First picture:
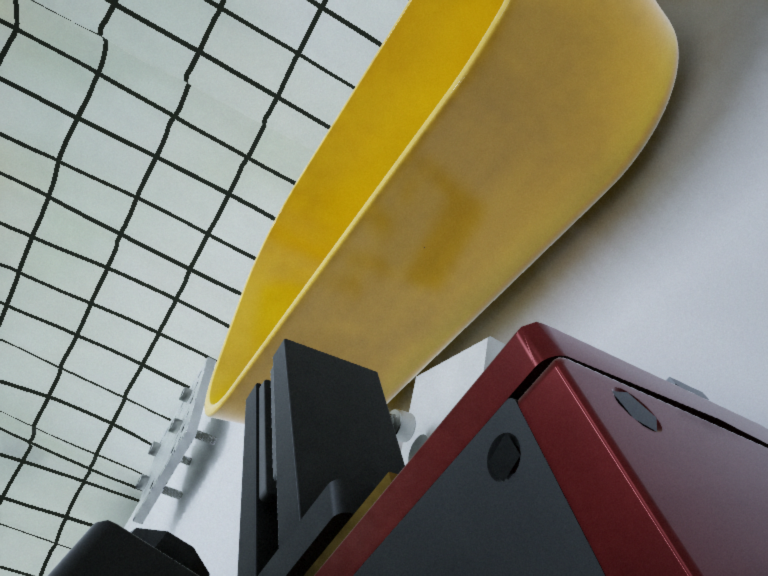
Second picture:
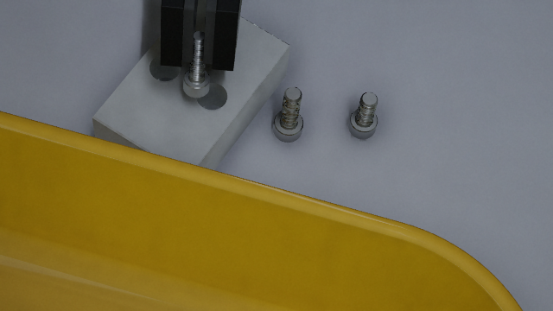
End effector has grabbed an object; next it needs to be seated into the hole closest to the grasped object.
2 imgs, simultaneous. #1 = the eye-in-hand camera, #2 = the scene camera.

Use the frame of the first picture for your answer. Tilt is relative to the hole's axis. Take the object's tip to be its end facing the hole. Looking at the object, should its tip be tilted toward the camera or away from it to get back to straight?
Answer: toward
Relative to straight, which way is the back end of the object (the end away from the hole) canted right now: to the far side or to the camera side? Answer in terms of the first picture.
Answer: Camera side
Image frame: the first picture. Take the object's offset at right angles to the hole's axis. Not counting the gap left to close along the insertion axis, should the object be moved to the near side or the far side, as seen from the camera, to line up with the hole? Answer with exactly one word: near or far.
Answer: far
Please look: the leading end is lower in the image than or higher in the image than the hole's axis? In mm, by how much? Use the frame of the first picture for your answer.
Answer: higher, 4.9 mm
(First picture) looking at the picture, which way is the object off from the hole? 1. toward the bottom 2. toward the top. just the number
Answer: 2
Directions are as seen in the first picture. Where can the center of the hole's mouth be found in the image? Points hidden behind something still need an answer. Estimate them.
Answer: (418, 451)
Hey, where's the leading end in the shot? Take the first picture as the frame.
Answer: (407, 428)
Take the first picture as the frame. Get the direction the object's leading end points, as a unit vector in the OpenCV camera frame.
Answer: [0.83, 0.35, 0.44]
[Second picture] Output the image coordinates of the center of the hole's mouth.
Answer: (211, 96)
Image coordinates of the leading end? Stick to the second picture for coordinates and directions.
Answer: (196, 88)
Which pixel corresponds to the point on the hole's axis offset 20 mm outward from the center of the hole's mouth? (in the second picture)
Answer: (213, 65)
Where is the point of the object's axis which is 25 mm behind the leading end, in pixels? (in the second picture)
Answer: (199, 37)
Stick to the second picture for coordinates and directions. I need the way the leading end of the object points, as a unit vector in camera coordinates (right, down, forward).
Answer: [-0.09, 0.58, 0.81]
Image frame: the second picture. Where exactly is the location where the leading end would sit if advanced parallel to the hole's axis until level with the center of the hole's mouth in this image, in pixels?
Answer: (196, 98)
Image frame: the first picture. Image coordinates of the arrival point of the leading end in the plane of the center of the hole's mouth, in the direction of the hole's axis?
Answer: (427, 436)
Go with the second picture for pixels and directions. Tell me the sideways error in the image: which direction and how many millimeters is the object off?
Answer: Left, 5.1 mm
